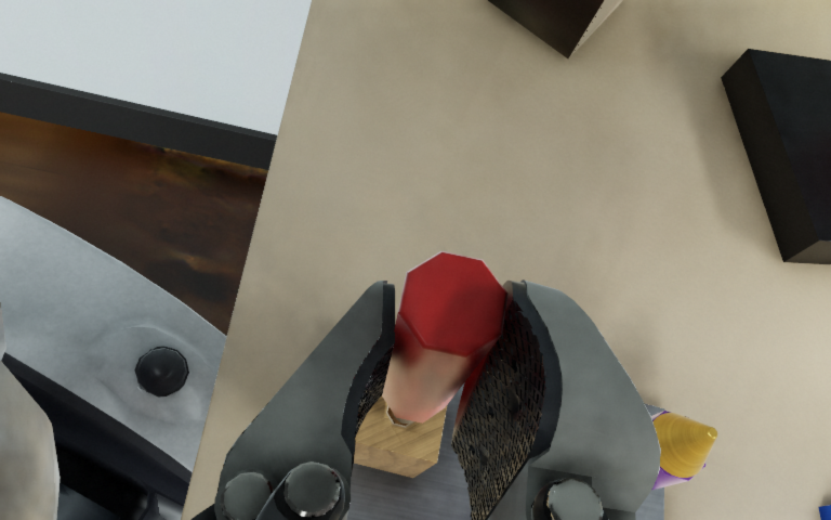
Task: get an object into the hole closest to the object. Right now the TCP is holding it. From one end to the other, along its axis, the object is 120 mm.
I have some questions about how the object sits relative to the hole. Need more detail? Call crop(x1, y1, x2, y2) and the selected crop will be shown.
crop(340, 360, 450, 470)
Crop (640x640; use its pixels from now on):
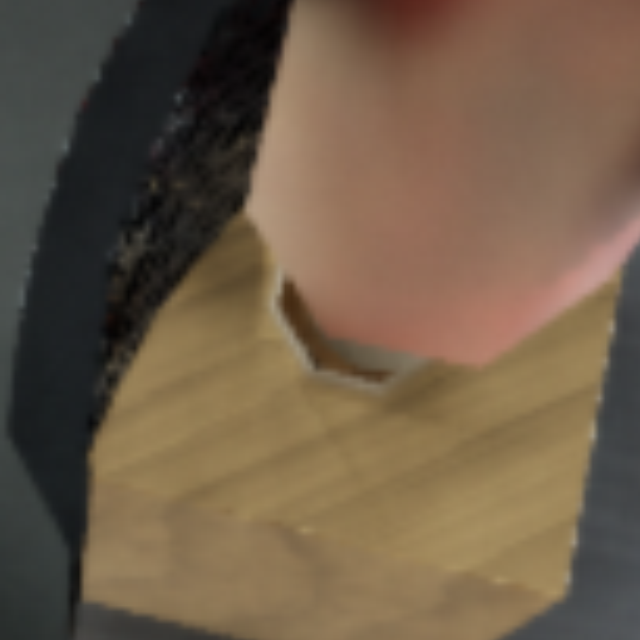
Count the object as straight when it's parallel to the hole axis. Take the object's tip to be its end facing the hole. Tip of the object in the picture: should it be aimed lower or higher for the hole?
lower
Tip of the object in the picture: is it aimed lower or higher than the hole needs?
higher
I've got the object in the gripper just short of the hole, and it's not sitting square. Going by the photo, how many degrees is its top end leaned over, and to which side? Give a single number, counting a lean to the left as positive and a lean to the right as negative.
8.5°
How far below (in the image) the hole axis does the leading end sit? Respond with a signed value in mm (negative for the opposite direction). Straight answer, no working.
+1.9
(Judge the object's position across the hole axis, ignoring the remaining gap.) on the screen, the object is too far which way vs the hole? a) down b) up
a
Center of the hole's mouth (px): [371, 286]
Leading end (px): [380, 297]
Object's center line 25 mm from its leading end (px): [413, 223]
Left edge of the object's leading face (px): [307, 294]
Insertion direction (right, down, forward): [-0.23, 0.44, 0.87]
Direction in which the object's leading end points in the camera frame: [-0.08, 0.37, 0.93]
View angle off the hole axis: 18.6°
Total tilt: 9.9°
